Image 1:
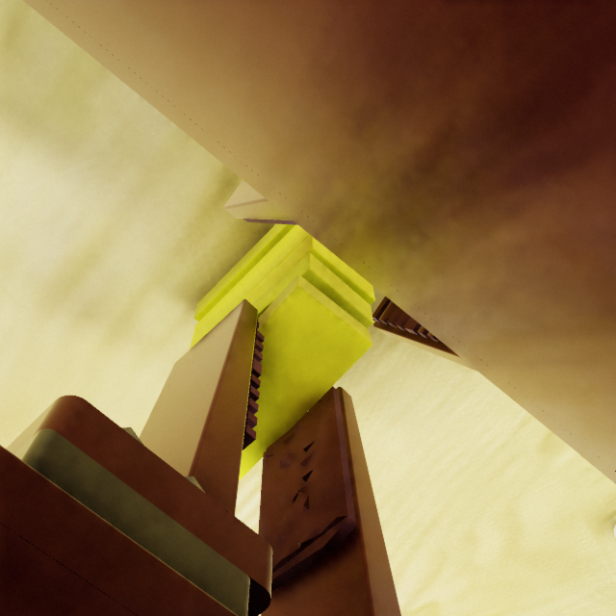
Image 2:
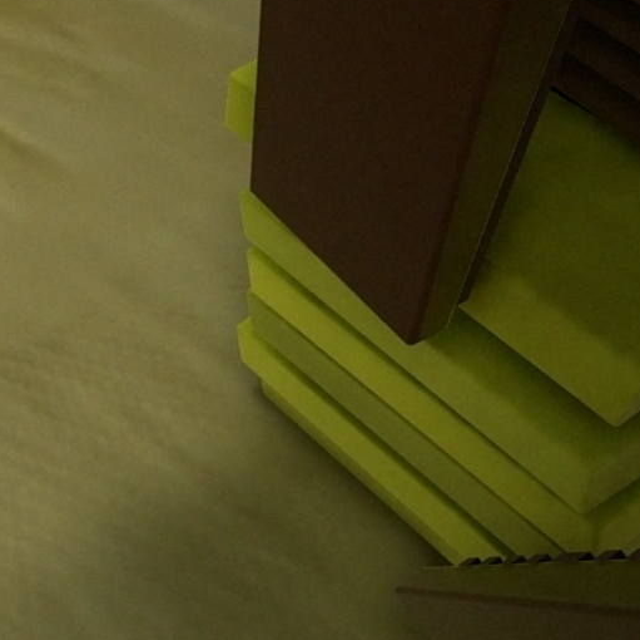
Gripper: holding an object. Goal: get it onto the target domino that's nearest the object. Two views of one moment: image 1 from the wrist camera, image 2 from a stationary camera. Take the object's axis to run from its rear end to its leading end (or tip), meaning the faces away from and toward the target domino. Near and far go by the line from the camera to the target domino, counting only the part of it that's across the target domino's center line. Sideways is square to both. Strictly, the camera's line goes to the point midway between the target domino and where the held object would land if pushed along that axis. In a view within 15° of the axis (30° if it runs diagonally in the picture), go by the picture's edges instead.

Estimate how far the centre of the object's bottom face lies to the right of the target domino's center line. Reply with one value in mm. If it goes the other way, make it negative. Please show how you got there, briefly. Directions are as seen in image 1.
Leading end at [266, 374], target domino at [271, 356]
Gap along the axis ≈ 6.3 mm
Pushed straight on, it lands at [267, 357]
Its miss has a component of 3.5 px to the left
Scale that way ≈ 4.39 px/mm
Offset = 3.5 / 4.39 = 0.8 mm
So: -0.8
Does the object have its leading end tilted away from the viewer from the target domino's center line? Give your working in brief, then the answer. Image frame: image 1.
Leading end at [266, 374]
10 mm back along its center line: [264, 398]
If it were straight, that would be at [264, 405]
The difference has a component of 6.6 px toward the viewer
At about 3.67 px/mm, that's 6.6 / 3.67 = 1.8 mm
Its rear end leans asin(1.8 / 10) = 10° that way, so its leading end points away from the viewer
So: Yes
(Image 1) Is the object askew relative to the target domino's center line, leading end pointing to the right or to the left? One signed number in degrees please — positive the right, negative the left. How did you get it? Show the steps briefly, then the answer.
Leading end at [266, 374]
10 mm back along its center line: [264, 398]
If it were straight, that would be at [264, 405]
The difference has a component of 0.1 px to the right
At about 4.85 px/mm, that's 0.1 / 4.85 = 0.0 mm
Its rear end leans asin(0.0 / 10) = 0° that way
So: 0
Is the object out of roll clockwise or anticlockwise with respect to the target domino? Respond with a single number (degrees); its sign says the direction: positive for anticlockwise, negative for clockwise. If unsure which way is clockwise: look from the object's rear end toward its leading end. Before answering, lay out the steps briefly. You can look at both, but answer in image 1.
Across its leading end, its midline runs from [230, 348] to [301, 400]
Matched to the target domino, that would run from [232, 346] to [299, 402]
So it's rolled about 4° anticlockwise
So: 4
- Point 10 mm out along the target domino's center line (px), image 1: [269, 385]
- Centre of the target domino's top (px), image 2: [470, 257]
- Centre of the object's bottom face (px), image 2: [472, 206]
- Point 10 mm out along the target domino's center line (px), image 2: [475, 185]
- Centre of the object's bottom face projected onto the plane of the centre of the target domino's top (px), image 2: [469, 251]
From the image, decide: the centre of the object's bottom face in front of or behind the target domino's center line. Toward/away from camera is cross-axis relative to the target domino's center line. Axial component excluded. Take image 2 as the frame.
Behind
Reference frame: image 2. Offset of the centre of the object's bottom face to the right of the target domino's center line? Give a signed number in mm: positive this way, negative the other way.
-0.1
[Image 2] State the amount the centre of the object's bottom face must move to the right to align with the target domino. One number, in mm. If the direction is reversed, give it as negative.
0.1
